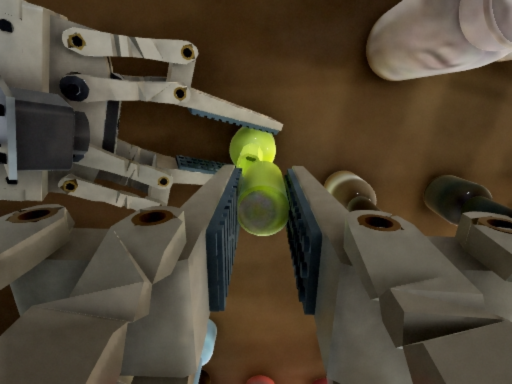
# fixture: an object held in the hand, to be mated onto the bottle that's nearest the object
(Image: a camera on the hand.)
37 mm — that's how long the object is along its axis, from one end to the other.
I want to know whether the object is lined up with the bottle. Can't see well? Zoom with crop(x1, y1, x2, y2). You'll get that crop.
crop(220, 130, 320, 230)
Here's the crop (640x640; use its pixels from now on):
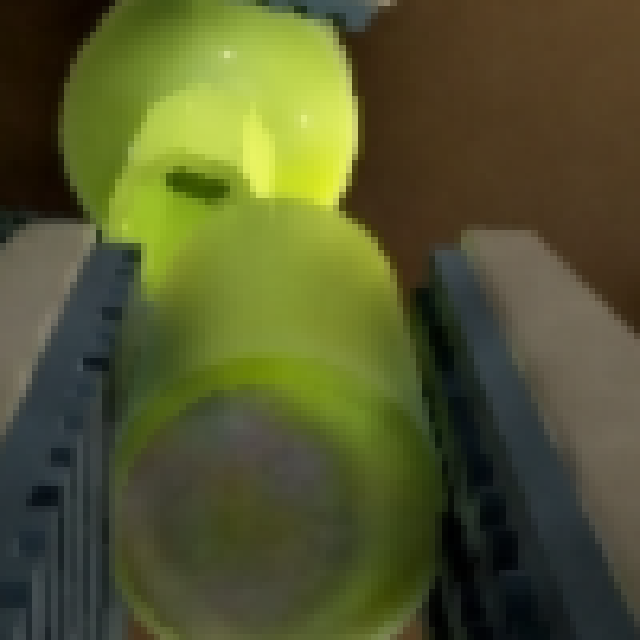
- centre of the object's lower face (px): (278, 311)
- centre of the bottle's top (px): (185, 232)
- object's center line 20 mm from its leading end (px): (276, 411)
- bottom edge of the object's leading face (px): (277, 424)
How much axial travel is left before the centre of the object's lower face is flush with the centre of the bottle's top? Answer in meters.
Unclear when looking along the axis: roughly 0.006 to 0.020 m. A look from the side would help.
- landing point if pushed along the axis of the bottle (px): (277, 266)
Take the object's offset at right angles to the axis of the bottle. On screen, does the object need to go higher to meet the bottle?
Yes
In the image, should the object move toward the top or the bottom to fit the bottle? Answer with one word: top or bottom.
top
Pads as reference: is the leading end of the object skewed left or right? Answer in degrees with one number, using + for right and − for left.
0
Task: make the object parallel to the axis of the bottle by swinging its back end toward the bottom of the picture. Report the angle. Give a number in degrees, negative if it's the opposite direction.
-1
